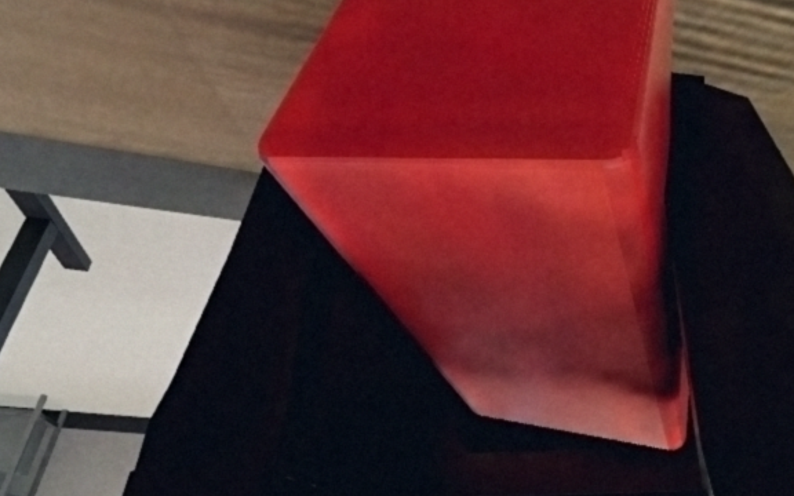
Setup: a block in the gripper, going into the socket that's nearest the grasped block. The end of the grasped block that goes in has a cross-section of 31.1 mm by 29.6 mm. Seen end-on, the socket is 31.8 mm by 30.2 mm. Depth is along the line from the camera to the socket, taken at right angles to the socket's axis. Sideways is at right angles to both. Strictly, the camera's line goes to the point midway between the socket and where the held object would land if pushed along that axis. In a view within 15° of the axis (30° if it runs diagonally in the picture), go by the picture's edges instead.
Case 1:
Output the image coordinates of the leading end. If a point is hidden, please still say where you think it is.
[586, 336]

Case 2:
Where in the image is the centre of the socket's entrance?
[554, 345]

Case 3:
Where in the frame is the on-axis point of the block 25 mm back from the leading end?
[552, 250]

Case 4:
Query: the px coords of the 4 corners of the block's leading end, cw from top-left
[513, 248], [696, 261], [685, 455], [469, 415]

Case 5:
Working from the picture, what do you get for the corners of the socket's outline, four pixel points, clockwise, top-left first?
[462, 269], [644, 247], [674, 444], [456, 453]

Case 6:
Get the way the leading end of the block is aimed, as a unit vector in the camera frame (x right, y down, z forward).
[0.29, 0.62, 0.73]

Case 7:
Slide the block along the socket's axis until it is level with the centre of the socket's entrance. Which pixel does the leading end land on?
[587, 339]

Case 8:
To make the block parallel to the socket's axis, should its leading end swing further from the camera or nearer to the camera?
further

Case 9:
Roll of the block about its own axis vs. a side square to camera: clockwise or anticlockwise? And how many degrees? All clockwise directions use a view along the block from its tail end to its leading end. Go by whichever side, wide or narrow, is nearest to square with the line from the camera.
clockwise, 29°

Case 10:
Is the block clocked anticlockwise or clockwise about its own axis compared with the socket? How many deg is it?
clockwise, 13°

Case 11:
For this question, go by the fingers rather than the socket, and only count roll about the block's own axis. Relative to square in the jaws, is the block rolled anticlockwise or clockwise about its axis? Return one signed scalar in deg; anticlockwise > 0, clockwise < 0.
-13
